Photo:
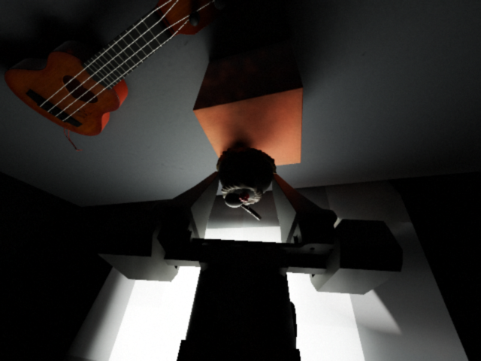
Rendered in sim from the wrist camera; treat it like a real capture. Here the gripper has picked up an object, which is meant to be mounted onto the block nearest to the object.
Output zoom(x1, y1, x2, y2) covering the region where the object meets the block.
zoom(110, 10, 360, 260)
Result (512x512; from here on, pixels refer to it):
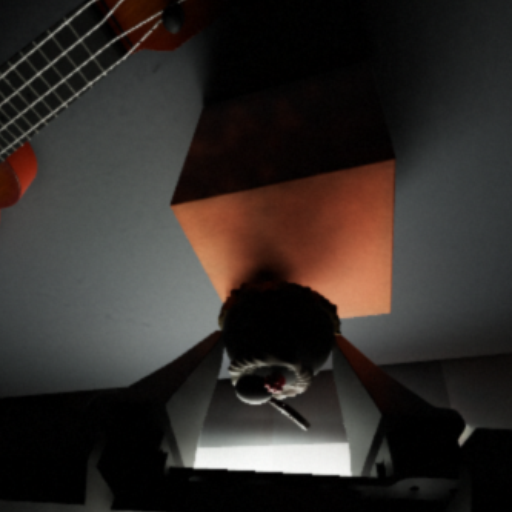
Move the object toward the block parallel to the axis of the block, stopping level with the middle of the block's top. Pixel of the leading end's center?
[281, 285]
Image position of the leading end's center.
[279, 322]
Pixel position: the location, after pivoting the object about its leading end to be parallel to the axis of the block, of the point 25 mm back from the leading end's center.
[277, 361]
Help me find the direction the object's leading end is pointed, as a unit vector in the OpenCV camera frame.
[0.08, -0.83, 0.56]
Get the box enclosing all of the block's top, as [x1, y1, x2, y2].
[167, 156, 397, 330]
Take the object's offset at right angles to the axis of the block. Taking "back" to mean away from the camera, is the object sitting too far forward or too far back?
too far back
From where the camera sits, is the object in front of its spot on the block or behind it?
behind
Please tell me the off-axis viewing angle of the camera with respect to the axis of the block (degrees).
44
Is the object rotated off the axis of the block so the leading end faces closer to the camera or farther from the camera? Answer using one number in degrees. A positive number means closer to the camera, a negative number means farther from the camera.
0
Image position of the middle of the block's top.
[295, 266]
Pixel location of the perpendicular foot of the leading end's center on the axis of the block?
[294, 304]
